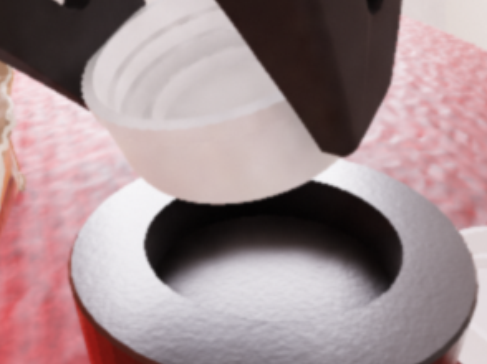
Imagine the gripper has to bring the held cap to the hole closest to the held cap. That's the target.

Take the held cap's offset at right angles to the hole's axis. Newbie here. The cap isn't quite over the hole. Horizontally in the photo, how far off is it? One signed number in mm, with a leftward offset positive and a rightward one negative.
+4 mm
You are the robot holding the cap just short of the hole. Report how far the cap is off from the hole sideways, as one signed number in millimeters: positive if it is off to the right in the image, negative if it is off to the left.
-4 mm
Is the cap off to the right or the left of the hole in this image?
The left
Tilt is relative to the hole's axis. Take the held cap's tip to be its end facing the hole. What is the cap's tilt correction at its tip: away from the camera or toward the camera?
The tip needs 18° toward the camera.
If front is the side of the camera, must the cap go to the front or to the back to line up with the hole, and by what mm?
To the front, 3 mm.
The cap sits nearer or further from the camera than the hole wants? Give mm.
Further, 3 mm.
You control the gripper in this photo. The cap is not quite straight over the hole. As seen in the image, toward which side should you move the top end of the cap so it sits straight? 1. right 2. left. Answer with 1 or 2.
1
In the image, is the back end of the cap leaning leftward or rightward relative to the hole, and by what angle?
Leftward, 12°
